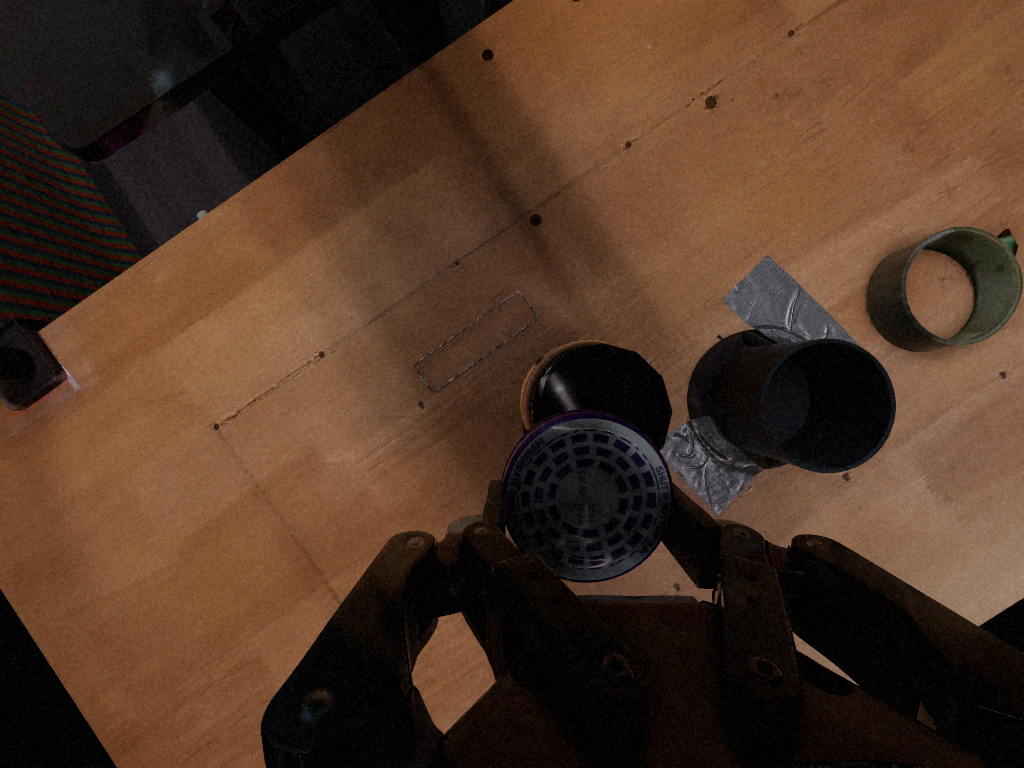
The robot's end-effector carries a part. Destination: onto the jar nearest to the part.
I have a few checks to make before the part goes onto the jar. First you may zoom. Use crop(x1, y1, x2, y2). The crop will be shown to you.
crop(360, 260, 780, 680)
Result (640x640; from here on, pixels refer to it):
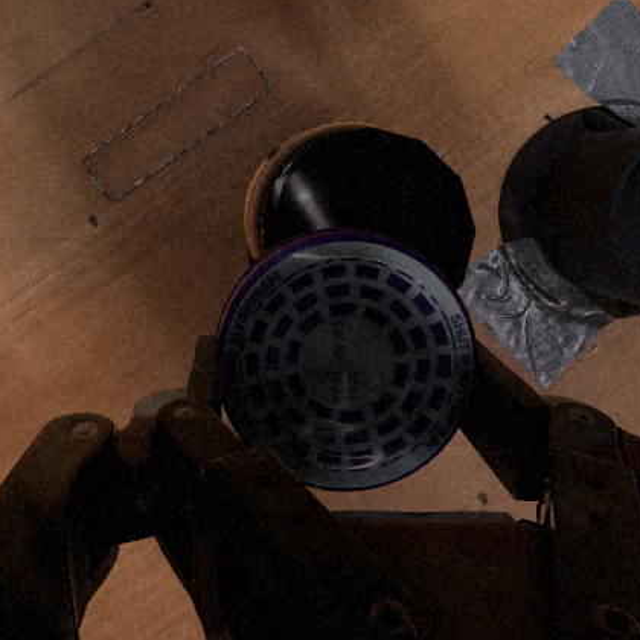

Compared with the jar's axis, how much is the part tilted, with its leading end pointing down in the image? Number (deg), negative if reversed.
-3

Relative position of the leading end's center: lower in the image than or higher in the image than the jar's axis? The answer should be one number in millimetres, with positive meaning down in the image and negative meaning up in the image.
+30.6

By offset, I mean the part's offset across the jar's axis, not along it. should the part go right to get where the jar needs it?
yes

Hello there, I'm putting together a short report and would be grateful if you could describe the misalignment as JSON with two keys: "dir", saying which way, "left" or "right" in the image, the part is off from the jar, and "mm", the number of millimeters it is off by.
{"dir": "left", "mm": 10.2}

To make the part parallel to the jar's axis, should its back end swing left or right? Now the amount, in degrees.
2 degrees left
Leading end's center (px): (340, 353)
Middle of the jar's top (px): (369, 233)
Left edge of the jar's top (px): (262, 232)
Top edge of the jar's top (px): (369, 126)
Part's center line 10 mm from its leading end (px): (348, 366)
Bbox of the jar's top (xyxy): [264, 128, 474, 337]
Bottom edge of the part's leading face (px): (339, 476)
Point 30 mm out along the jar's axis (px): (396, 243)
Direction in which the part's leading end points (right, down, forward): [-0.01, -0.05, 1.00]

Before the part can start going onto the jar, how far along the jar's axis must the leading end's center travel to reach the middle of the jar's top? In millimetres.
Hard to tell when looking along the axis: roughly 11 to 29 mm. A look from the side would help.
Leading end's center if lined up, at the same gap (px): (379, 237)
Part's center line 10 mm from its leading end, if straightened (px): (347, 364)
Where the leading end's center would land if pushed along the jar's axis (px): (333, 339)
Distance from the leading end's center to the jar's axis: 32.2 mm
